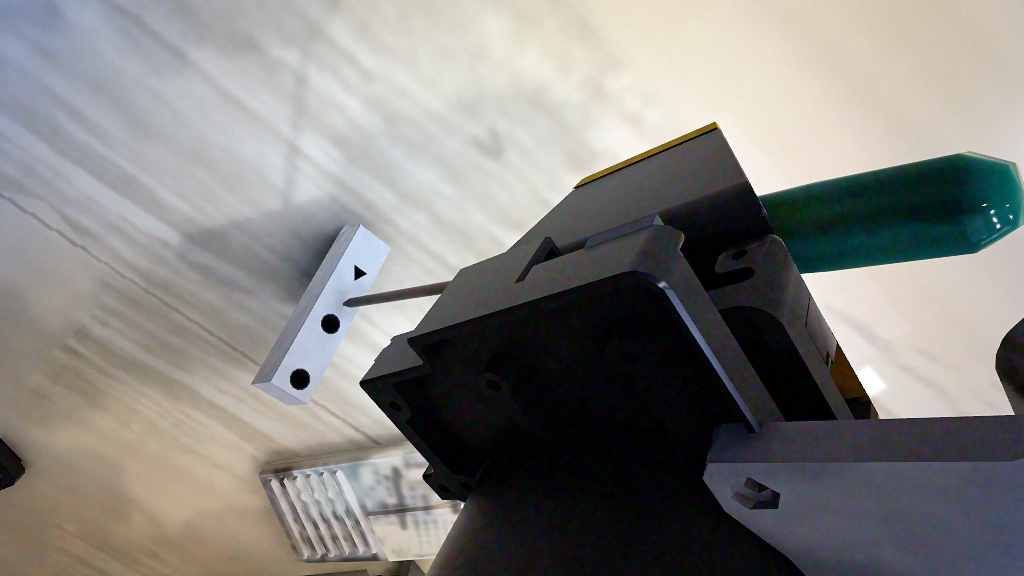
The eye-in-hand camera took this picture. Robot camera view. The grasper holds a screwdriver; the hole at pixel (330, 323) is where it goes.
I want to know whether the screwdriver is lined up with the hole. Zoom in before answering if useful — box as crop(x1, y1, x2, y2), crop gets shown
crop(290, 240, 390, 340)
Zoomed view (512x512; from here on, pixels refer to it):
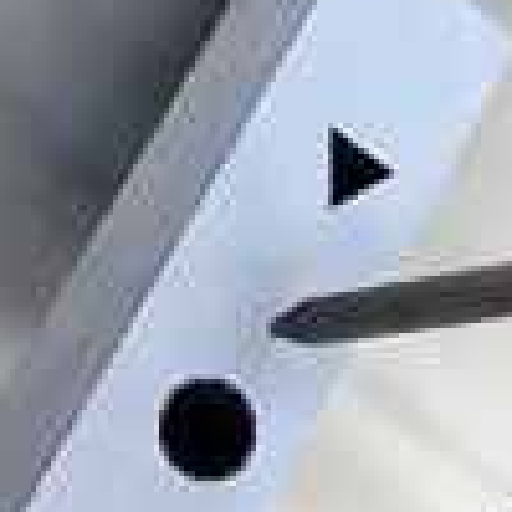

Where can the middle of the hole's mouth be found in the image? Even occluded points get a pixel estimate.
(208, 429)

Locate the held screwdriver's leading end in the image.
(274, 328)

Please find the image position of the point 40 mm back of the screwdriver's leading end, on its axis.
(467, 296)

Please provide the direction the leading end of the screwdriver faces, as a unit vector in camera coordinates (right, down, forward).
[-0.63, 0.09, 0.77]

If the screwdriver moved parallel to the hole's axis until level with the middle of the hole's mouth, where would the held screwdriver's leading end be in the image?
(268, 330)

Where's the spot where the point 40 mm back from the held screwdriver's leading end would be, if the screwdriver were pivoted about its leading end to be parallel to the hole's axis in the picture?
(484, 270)

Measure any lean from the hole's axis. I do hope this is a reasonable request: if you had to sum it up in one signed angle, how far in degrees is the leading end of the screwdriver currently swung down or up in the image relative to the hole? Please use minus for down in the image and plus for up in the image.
+3°

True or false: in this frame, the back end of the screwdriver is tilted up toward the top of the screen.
False

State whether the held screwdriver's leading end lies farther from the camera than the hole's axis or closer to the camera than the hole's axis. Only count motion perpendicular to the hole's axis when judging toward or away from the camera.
Farther

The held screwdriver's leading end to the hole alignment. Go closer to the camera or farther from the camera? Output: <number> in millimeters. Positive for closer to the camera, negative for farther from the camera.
9.0

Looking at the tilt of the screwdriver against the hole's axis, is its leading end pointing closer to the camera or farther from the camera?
Farther

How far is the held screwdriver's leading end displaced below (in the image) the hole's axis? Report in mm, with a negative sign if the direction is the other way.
-8.0

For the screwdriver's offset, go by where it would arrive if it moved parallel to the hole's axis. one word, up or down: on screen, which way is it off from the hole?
up
